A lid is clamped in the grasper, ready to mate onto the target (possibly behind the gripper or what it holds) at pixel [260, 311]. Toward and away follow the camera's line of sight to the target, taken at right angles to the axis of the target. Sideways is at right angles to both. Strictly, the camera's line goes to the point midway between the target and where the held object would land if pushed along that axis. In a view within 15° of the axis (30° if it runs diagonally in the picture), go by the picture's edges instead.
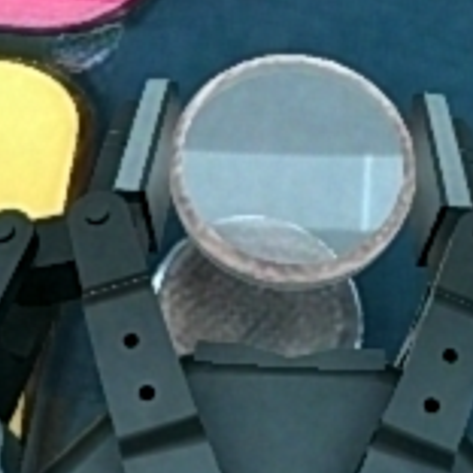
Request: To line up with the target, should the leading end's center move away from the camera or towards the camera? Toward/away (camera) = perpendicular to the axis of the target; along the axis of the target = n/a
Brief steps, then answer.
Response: Leading end at [291, 173], target at [260, 311]
Gap along the axis ≈ 18.2 mm
Pushed straight on, it lands at [275, 205]
Its miss has a component of 100.4 px away from the camera
Scale that way ≈ 3.44 px/mm
Offset = 100.4 / 3.44 = 29.2 mm
=> towards
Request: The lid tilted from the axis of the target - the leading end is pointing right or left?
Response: right
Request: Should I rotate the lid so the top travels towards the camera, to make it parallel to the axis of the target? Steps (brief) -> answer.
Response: Leading end at [291, 173]
10 mm back along its center line: [293, 155]
If it were straight, that would be at [301, 152]
The difference has a component of 6.3 px towards the camera
At about 3.51 px/mm, that's 6.3 / 3.51 = 1.8 mm
Its top leans asin(1.8 / 10) = 10° that way, so its leading end points away from the camera
=> no
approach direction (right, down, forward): [-0.16, 0.50, 0.85]
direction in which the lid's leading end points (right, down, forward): [0.02, 0.41, 0.91]
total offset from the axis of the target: 31.0 mm
